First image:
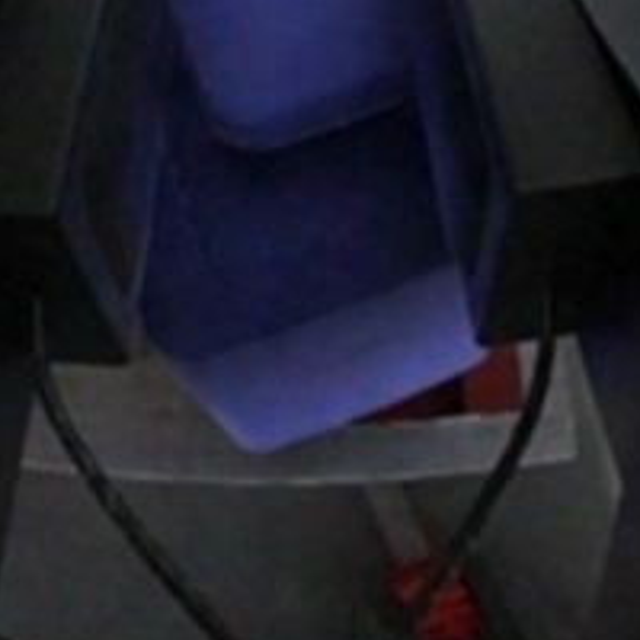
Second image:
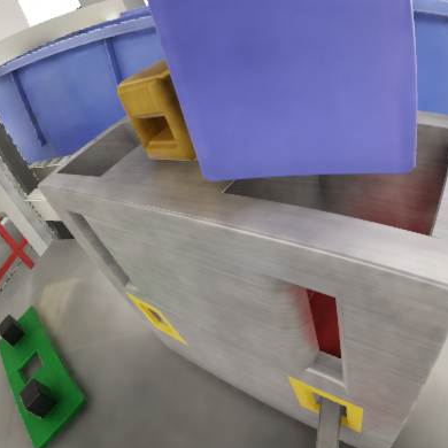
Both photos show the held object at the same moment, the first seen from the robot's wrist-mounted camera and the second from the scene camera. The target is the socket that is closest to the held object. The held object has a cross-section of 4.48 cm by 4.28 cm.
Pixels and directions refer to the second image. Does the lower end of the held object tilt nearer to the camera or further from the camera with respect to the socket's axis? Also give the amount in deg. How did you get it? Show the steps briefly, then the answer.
If it were straight, the held object would be seen about 64° from end-on
It's seen about 69° from end-on
Its back end leans 69 - 64 = 5° further from the camera, so its lower end points nearer to the camera
Final answer: 5° nearer

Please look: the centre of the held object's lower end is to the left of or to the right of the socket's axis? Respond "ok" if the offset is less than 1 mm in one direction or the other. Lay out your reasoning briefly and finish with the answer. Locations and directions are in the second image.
Lower end at (312, 135), socket at (351, 153)
Gap along the axis ≈ 4.3 mm
Pushed straight in, it lands at (314, 150)
Its miss has a component of 35.8 px to the left
Scale that way ≈ 3.98 px/mm
Offset = 35.8 / 3.98 = 9.0 mm
Final answer: left

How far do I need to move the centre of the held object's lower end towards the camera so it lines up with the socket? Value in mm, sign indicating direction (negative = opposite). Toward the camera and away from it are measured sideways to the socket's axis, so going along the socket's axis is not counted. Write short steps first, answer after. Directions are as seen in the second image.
The second image: lower end at (312, 135), socket at (351, 153)
The first image: lower end at (322, 304), socket at (377, 302)
Let g be the gap along the axis, d the offset away from the second image's camera, and s the offset to the right in the second image
s ≈ -9.0 mm
In the second image it looks 5.2 mm out along the axis: 0.87 g + 0.49 d + 0.03 s = 5.2
In the first image it looks -1.6 mm out along the axis: 0.22 g + 0.78 d + 0.58 s = -1.6
Solving: g = 4.4 mm, d = 3.4 mm
Final answer: 3.4

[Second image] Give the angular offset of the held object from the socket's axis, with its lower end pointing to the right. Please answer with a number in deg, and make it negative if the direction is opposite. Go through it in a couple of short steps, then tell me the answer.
Lower end at (312, 135)
30 mm back along its center line: (292, 16)
If it were straight, that would be at (285, 17)
The difference has a component of 6.5 px to the right
At about 4.68 px/mm, that's 6.5 / 4.68 = 1.4 mm
Its back end leans asin(1.4 / 30) = 3° that way, so its lower end points to the left
Final answer: -3

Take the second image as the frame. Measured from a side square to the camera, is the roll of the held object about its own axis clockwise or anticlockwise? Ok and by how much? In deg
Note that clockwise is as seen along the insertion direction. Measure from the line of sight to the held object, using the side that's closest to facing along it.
7° clockwise

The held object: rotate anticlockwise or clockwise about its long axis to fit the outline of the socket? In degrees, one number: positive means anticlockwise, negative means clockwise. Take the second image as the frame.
-21

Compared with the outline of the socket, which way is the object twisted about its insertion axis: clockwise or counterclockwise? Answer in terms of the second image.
It's twisted counterclockwise.
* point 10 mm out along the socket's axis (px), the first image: (378, 290)
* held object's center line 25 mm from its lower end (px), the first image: (317, 255)
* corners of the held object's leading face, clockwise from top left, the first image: (161, 243), (387, 162), (496, 356), (244, 460)
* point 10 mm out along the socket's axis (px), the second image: (346, 116)
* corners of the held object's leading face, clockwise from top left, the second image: (247, 117), (391, 108), (418, 175), (198, 184)
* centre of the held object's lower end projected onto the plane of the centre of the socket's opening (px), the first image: (323, 309)

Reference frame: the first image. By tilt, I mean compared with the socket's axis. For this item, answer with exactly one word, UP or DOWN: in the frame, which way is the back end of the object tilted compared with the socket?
UP

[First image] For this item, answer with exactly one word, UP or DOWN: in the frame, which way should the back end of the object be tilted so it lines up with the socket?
DOWN

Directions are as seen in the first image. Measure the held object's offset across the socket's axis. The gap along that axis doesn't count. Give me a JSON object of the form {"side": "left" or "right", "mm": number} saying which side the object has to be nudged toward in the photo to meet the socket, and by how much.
{"side": "right", "mm": 9.6}

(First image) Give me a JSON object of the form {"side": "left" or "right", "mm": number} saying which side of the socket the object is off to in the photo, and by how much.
{"side": "left", "mm": 9.6}
